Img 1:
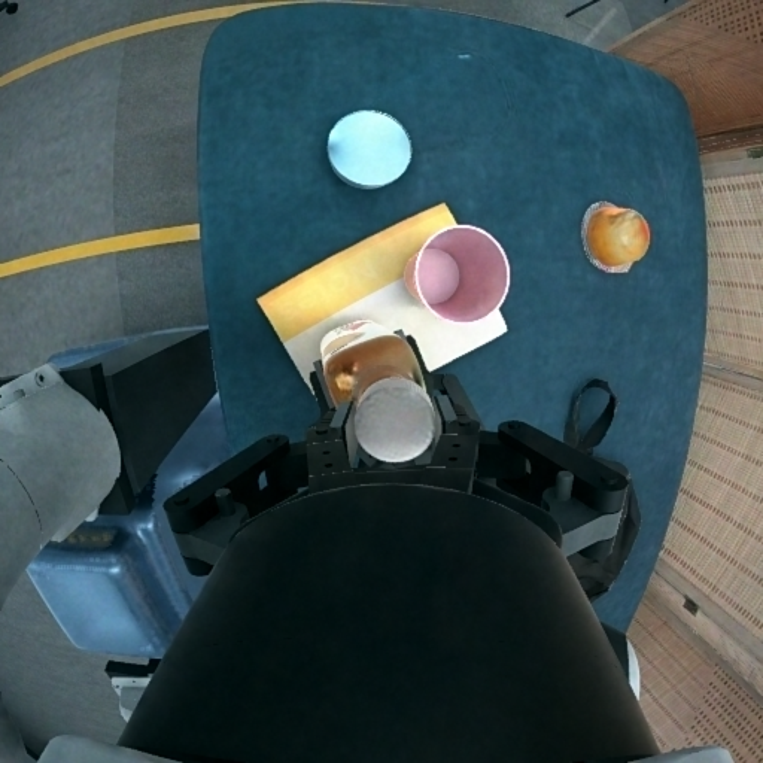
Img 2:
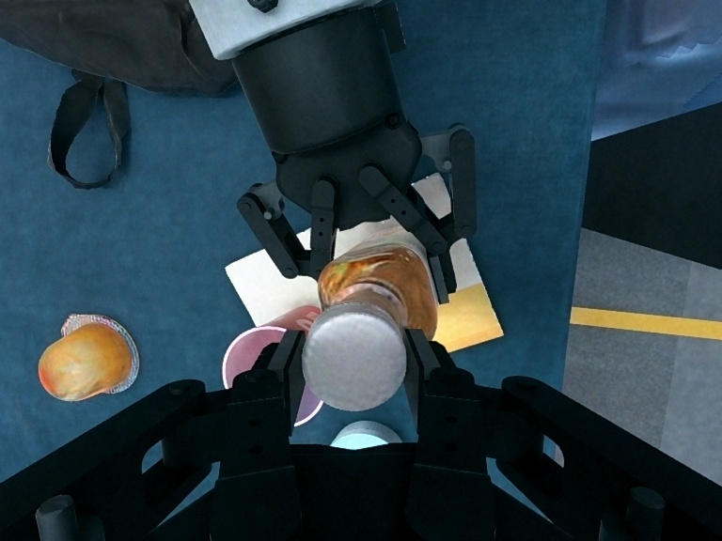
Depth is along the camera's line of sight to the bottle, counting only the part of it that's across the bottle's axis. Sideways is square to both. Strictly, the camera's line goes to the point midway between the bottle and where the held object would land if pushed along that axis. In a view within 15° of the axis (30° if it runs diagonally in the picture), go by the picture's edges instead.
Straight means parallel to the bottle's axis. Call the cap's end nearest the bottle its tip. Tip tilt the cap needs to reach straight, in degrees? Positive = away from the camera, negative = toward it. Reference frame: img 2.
-6.3°
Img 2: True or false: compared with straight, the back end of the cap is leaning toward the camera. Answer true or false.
true
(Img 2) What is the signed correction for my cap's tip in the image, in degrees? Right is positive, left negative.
10.7°
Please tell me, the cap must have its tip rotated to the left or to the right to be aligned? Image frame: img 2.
To the right.
